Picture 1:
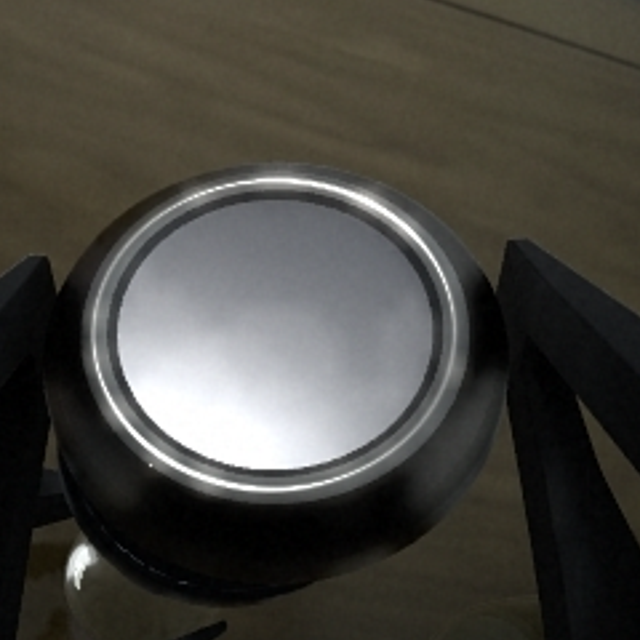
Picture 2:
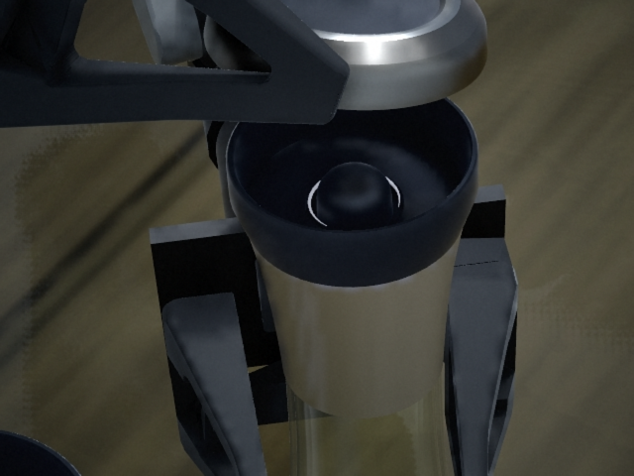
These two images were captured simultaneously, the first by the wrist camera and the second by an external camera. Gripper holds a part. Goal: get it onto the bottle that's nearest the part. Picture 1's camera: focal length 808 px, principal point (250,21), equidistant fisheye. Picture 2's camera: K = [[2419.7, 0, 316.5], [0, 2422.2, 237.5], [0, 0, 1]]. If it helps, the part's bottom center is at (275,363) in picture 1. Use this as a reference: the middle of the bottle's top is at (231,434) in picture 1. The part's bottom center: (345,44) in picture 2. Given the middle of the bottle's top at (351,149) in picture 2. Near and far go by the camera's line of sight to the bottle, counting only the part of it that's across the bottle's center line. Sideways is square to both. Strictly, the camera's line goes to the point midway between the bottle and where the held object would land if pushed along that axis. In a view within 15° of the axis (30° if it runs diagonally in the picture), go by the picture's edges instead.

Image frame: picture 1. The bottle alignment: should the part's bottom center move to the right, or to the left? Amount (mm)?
left, 0.5 mm
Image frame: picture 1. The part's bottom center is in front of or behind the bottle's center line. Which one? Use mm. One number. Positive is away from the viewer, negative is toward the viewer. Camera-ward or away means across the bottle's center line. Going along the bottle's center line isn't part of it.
0.3
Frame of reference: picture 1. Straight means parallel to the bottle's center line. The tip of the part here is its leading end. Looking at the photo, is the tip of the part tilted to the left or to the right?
To the right.
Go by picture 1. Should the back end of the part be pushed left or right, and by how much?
Right, 13°
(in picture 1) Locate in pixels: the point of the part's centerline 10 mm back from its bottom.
(275,329)
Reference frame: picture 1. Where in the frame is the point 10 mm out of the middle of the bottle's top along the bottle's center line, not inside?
(242,415)
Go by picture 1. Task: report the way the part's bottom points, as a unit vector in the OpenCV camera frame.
[0.03, 0.78, 0.63]
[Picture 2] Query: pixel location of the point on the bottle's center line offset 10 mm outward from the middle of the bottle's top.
(349,116)
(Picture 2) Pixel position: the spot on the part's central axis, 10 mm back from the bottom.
(348,4)
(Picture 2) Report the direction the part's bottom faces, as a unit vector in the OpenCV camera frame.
[-0.07, 0.86, 0.51]
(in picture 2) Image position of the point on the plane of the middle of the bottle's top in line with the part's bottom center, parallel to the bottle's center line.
(351,150)
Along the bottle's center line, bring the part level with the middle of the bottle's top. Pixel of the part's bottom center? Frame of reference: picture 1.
(234,434)
